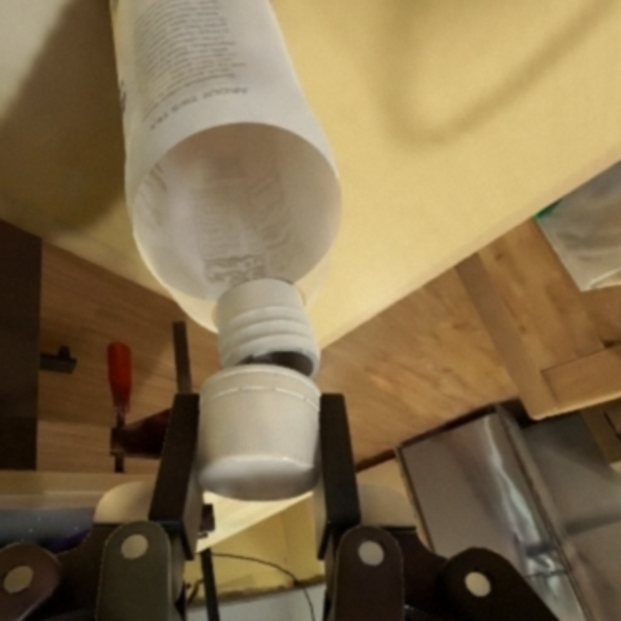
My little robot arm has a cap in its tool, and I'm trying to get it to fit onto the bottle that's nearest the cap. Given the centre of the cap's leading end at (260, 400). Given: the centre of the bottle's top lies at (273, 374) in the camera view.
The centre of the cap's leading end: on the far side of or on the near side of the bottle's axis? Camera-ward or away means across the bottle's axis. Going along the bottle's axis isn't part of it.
far side
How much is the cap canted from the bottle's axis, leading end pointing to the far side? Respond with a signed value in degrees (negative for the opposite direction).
6
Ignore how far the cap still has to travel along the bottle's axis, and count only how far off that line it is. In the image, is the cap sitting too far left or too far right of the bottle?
Left
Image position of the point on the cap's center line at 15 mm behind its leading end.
(259, 451)
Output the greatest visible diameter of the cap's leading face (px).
123
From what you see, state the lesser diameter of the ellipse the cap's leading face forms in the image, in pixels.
66
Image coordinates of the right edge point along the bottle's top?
(320, 364)
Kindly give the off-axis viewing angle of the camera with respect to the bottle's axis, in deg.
60
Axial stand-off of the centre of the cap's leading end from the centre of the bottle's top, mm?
5.4 mm
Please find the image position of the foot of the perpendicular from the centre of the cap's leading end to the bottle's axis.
(277, 392)
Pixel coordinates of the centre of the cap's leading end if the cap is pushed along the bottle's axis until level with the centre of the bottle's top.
(256, 382)
